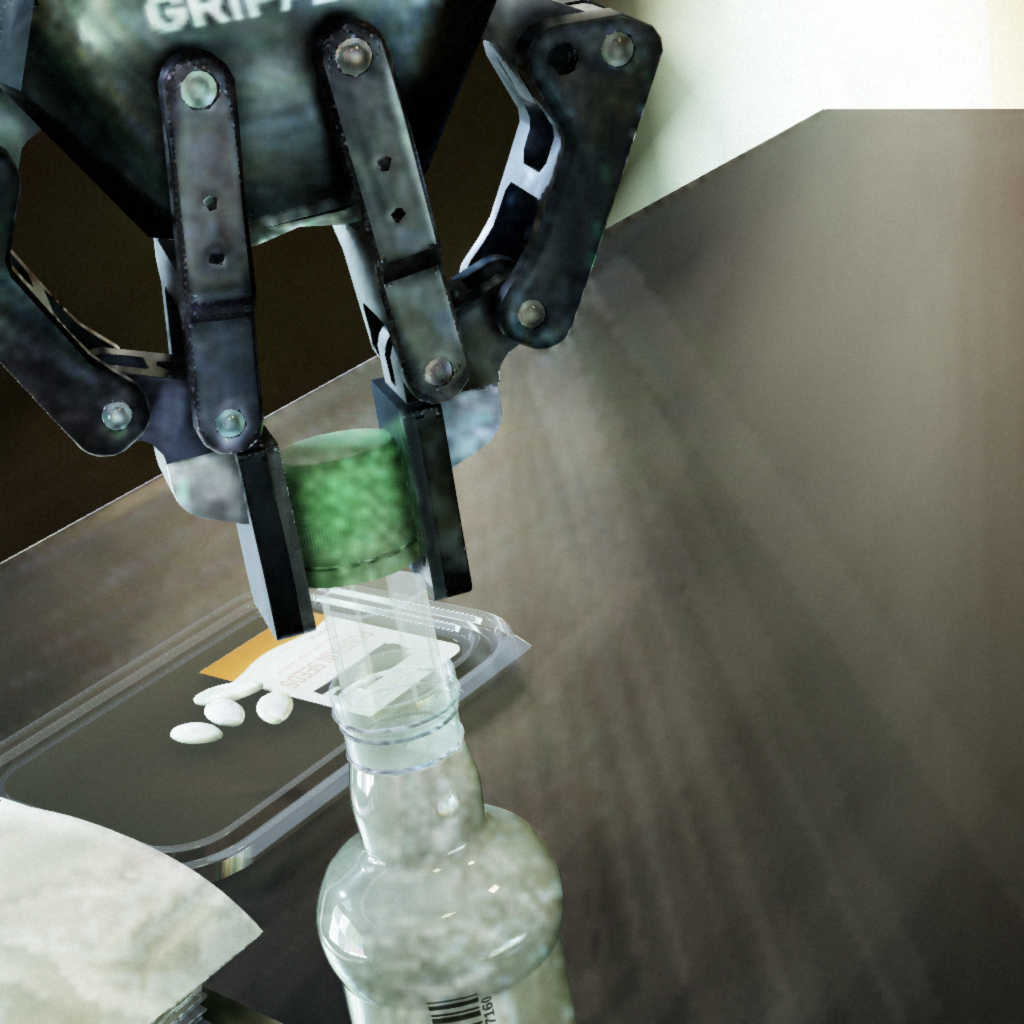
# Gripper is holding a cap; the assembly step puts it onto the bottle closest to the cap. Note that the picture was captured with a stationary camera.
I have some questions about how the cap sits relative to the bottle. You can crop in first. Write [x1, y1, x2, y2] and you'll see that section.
[230, 390, 540, 700]
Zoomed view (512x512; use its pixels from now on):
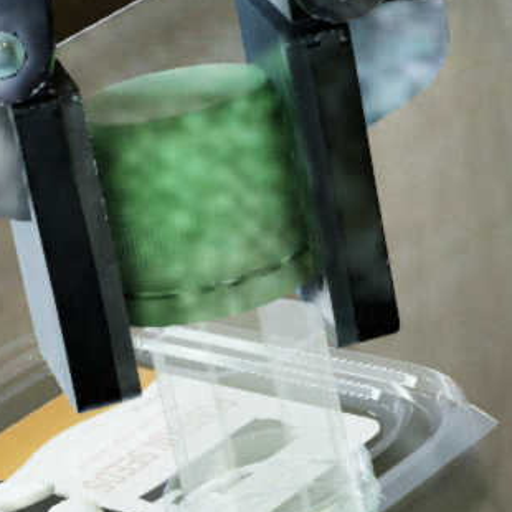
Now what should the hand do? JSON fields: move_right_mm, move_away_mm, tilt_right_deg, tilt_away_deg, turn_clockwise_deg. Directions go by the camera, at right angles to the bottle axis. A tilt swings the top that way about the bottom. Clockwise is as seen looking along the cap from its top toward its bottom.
{"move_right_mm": 2.0, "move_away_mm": -4.3, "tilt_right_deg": 0, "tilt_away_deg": -6, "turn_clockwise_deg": 0}
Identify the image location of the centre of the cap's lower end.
(207, 287)
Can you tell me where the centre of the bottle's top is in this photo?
(236, 336)
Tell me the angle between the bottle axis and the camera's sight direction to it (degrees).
66
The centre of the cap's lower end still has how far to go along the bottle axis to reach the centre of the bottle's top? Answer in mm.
4.6 mm
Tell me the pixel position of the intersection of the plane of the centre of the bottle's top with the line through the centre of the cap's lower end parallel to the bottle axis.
(216, 324)
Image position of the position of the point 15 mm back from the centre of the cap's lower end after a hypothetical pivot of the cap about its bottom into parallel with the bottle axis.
(181, 165)
